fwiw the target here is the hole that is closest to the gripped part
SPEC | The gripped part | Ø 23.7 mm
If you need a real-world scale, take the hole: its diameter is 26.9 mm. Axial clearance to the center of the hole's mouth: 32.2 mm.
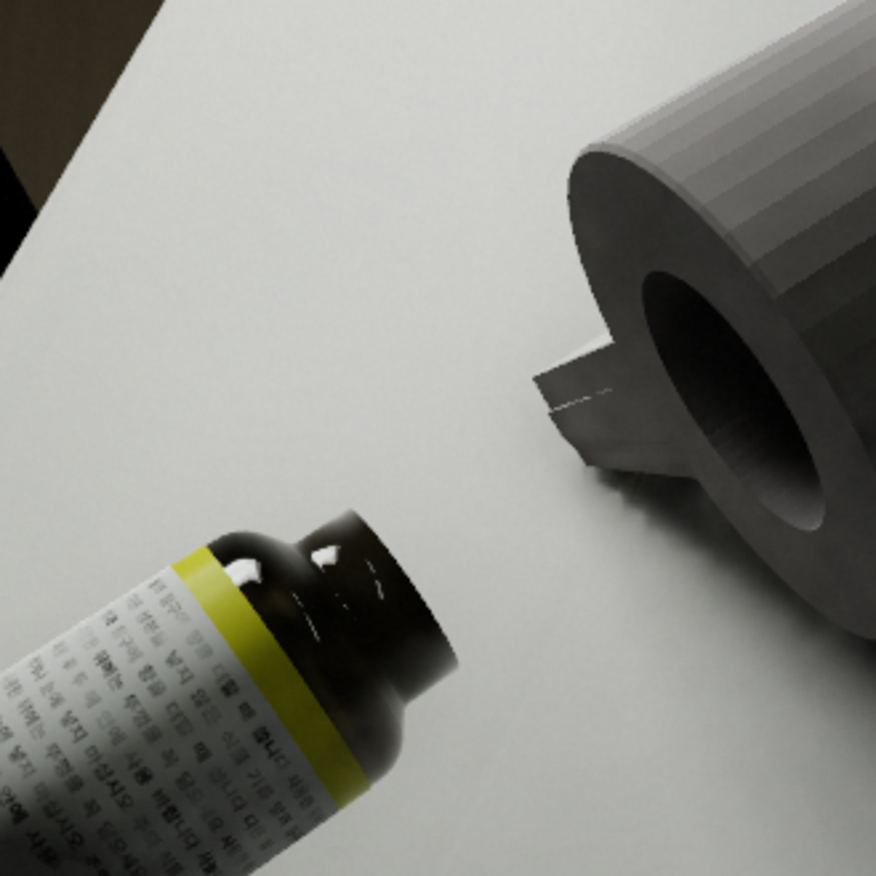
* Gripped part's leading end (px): (403, 589)
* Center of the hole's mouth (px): (730, 402)
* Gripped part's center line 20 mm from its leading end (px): (185, 735)
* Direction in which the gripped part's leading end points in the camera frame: [0.76, -0.53, 0.37]
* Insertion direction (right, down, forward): [0.77, -0.51, 0.37]
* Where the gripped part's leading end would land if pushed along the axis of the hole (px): (720, 384)
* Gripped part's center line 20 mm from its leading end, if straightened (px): (182, 731)
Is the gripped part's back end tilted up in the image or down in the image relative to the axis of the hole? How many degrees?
1° down
